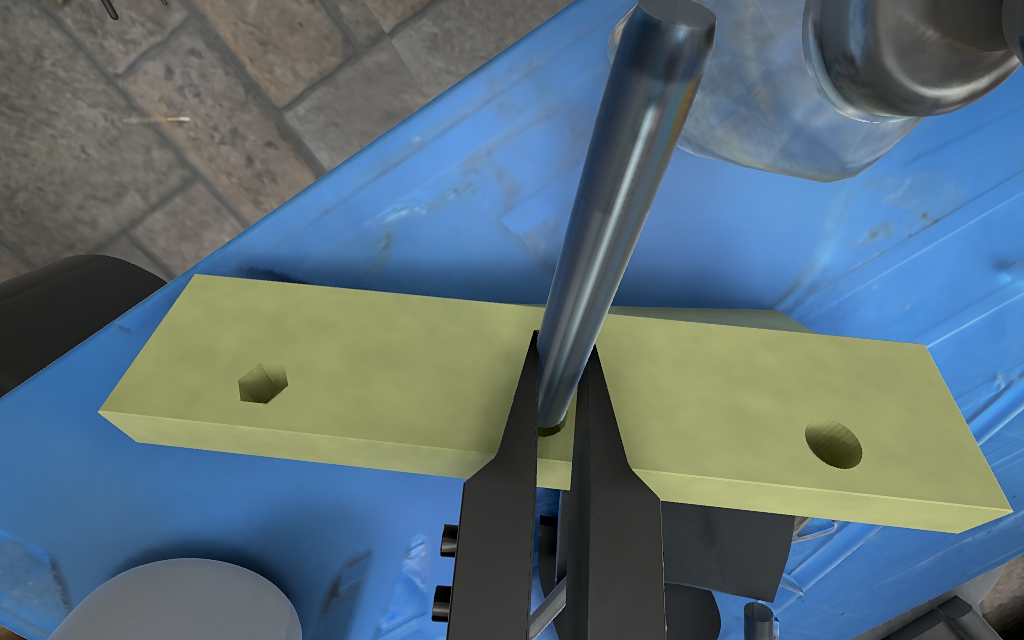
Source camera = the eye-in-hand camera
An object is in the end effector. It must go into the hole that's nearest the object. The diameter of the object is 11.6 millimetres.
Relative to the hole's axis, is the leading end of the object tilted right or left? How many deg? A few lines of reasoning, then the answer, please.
Leading end at [543, 406]
50 mm back along its center line: [590, 268]
If it were straight, that would be at [566, 266]
The difference has a component of 23.9 px right
At about 5.8 px/mm, that's 23.9 / 5.8 = 4.1 mm
Its tail end leans asin(4.1 / 50) = 5° that way, so its leading end points left
Answer: left, 5 degrees
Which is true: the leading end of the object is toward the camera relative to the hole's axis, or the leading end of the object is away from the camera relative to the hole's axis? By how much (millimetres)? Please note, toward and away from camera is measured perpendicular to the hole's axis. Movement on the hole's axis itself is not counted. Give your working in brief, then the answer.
Leading end at [543, 406], hole at [541, 412]
Gap along the axis ≈ 3.8 mm
Pushed straight in, it lands at [542, 413]
Its miss has a component of 1.7 px toward the camera
Scale that way ≈ 3.44 px/mm
Offset = 1.7 / 3.44 = 0.5 mm
Answer: toward, 0.5 mm
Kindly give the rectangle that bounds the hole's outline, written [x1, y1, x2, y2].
[514, 388, 568, 436]
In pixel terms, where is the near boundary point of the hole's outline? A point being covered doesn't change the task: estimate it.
[537, 436]
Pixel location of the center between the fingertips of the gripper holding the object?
[561, 326]
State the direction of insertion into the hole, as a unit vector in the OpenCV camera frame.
[-0.03, 0.63, 0.78]
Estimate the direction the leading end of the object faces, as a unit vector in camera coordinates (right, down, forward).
[-0.11, 0.62, 0.78]
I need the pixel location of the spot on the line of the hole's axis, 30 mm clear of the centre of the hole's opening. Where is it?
[552, 344]
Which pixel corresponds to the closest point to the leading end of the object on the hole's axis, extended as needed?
[542, 404]
